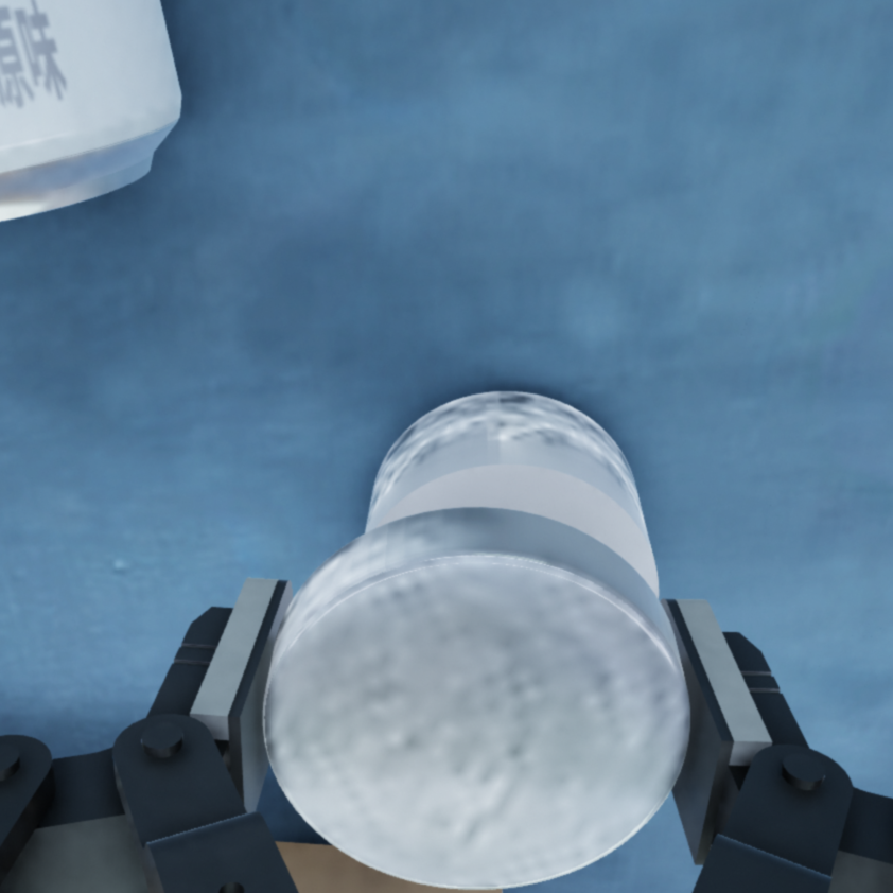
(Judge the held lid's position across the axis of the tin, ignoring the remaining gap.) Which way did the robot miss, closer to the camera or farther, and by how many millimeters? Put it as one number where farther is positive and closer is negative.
-13.0 mm

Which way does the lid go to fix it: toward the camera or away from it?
Away from the camera, 13.0 mm.

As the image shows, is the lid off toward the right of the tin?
No
